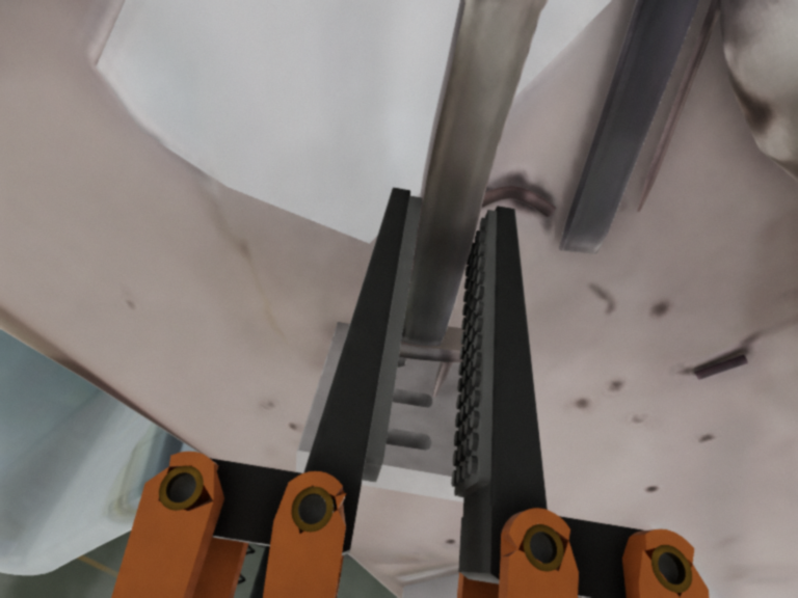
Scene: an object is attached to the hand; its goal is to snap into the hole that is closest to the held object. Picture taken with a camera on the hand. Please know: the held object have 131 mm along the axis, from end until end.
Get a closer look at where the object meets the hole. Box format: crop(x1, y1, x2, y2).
crop(160, 140, 560, 540)
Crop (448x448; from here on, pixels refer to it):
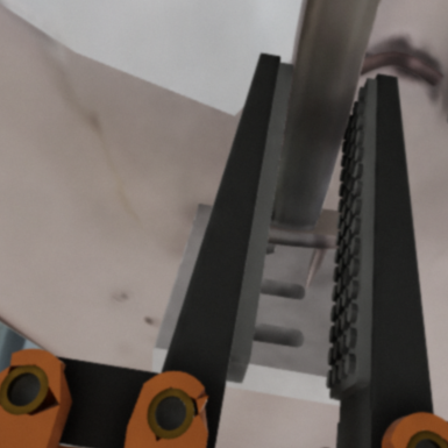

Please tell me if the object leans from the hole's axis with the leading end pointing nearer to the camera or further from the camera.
further

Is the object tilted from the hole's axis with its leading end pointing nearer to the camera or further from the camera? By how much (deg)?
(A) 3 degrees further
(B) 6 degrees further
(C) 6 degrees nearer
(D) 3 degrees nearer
B
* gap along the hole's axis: 3.1 mm

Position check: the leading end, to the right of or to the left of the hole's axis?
right

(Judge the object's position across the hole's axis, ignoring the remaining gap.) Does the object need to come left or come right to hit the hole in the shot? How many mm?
Left, 2.8 mm
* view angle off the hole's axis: 41 degrees
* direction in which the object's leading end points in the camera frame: [-0.13, 0.72, 0.68]
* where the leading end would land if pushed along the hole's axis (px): (270, 287)
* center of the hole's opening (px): (262, 286)
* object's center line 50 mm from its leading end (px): (296, 175)
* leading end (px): (272, 281)
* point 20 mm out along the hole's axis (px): (271, 245)
